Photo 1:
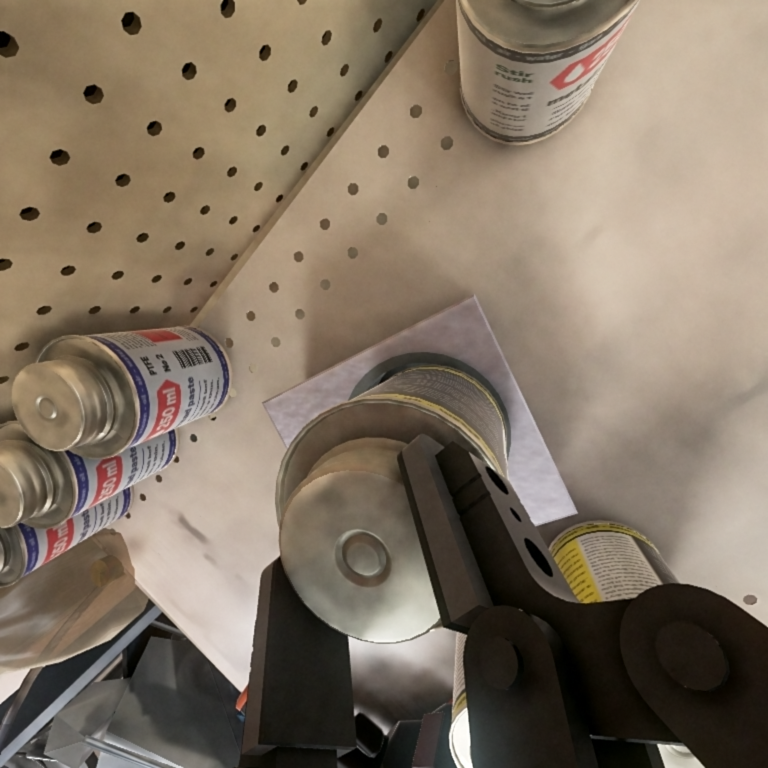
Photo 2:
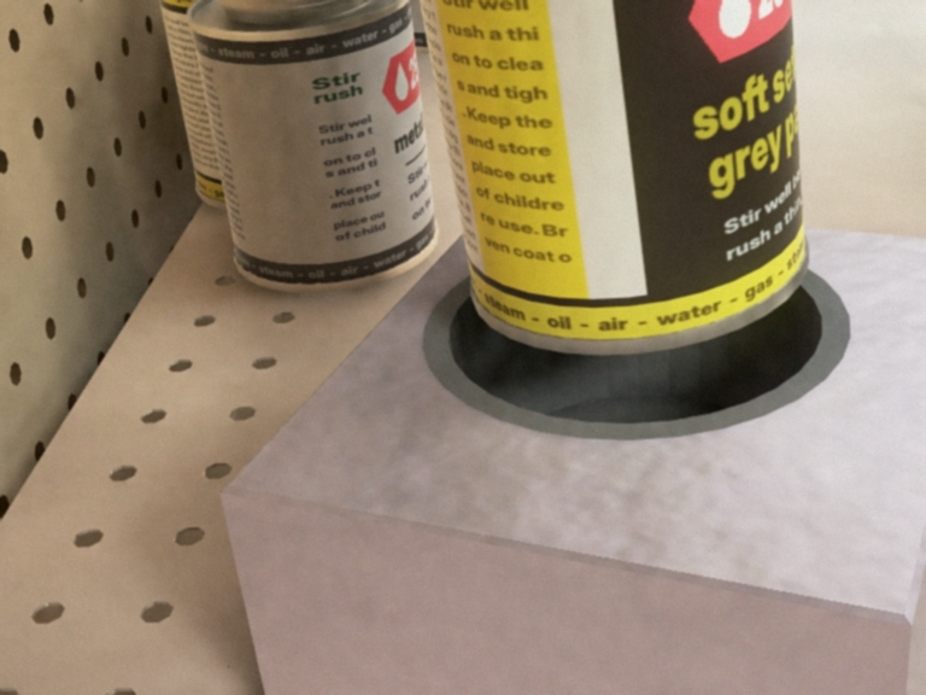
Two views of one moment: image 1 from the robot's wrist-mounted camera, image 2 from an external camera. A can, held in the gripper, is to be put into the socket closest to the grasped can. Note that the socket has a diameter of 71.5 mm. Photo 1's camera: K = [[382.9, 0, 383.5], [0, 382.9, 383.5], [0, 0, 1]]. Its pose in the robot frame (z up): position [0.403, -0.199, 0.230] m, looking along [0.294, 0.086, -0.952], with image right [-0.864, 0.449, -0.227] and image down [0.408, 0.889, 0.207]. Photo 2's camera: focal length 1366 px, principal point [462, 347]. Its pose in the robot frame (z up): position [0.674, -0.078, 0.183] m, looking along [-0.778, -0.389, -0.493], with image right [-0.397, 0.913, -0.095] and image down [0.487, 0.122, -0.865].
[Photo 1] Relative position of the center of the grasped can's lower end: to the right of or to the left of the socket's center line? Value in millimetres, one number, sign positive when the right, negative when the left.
+4.1
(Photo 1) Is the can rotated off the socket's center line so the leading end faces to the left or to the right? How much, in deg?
Right, 4°
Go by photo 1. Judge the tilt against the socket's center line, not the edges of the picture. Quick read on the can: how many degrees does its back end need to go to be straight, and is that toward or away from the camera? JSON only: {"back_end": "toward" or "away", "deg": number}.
{"back_end": "away", "deg": 2}
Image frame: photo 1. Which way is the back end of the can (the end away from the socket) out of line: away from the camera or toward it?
Toward it
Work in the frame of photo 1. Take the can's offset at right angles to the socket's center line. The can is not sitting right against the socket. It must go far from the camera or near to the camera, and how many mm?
Far from the camera, by 5.0 mm.
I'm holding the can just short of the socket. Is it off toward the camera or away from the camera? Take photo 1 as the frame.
It's off toward the camera.
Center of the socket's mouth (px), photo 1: [422, 435]
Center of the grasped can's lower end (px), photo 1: [432, 435]
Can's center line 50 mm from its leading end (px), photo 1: [408, 476]
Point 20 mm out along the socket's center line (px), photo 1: [416, 451]
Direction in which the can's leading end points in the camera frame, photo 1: [0.28, -0.15, 0.95]
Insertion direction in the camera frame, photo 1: [0.23, -0.21, 0.95]
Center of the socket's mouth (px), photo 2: [631, 322]
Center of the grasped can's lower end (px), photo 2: [636, 269]
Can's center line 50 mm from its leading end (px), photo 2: [606, 19]
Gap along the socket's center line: 8.3 mm
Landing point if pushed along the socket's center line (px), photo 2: [638, 306]
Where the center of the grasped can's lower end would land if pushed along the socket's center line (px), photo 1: [434, 429]
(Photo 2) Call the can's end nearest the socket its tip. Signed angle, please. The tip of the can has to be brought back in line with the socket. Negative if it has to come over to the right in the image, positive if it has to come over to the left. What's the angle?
4°
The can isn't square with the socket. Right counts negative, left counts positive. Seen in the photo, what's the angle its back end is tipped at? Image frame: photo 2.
4°
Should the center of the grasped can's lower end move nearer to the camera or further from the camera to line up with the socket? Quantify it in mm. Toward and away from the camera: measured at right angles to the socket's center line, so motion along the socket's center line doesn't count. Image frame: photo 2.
Nearer, 6.3 mm
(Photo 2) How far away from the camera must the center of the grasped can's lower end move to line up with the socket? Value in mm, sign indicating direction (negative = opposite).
-6.3
